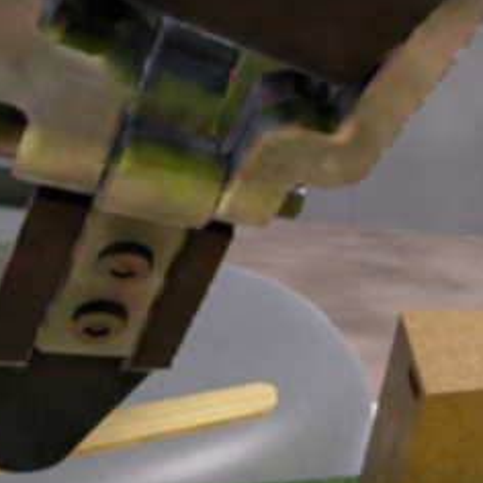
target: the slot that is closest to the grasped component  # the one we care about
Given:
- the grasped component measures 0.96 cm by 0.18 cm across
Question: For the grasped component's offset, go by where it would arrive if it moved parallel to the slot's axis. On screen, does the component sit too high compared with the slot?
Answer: No
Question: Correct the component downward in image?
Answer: No
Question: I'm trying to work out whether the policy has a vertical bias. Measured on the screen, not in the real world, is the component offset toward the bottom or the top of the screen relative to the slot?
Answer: Bottom
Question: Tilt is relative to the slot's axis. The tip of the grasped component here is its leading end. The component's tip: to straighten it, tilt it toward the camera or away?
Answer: Away, by 8°.
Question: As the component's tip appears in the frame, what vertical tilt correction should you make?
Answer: Tip tilted down
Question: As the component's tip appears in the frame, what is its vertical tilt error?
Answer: Tip tilted up
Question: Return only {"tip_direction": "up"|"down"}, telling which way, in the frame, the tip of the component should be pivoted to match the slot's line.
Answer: {"tip_direction": "down"}
